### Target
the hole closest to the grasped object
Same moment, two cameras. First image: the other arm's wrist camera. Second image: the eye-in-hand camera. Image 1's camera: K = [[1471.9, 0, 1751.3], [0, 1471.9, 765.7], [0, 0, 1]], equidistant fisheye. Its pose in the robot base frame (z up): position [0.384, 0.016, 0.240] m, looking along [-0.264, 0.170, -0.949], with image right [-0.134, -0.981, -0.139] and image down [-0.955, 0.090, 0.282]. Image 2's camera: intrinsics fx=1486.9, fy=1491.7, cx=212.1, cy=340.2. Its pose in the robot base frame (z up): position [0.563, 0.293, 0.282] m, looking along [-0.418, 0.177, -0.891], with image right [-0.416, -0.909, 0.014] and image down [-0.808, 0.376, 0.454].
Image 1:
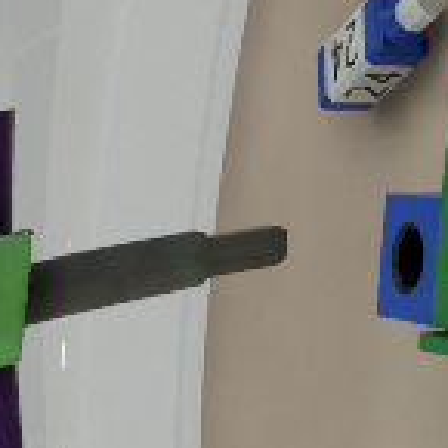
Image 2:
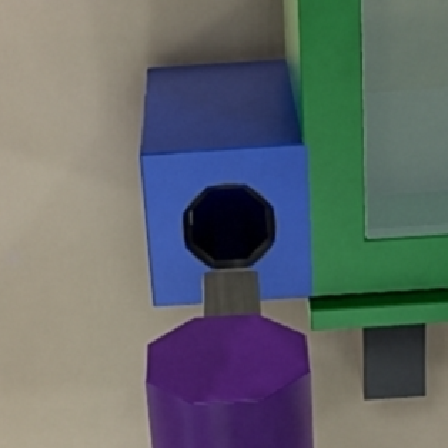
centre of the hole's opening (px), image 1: (407, 258)
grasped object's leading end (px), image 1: (282, 242)
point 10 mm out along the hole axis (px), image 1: (372, 260)
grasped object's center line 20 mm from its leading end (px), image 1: (204, 256)
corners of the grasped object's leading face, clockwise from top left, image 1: (276, 225), (289, 226), (288, 260), (276, 258)
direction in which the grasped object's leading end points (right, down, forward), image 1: [0.16, -0.35, 0.92]
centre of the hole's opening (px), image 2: (229, 227)
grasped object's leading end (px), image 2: (231, 286)
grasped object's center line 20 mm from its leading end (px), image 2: (234, 358)
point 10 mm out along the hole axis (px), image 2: (230, 251)
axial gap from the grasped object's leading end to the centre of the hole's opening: 34.9 mm
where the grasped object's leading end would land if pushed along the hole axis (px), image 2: (225, 198)
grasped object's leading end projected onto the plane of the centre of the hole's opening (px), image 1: (408, 234)
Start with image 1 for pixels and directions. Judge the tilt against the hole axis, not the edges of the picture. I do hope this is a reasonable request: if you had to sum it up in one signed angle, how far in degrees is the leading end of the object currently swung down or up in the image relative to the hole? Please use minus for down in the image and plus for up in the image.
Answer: +4°
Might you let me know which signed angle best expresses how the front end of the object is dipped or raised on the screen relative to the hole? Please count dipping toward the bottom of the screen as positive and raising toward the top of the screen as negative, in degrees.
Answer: -4°
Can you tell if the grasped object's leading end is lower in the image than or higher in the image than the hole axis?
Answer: higher
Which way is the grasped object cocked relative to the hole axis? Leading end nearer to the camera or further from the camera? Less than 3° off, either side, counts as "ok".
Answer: ok
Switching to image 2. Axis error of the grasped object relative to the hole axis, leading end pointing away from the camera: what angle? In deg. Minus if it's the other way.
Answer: -4
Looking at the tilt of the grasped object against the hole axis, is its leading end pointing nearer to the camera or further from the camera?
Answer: nearer
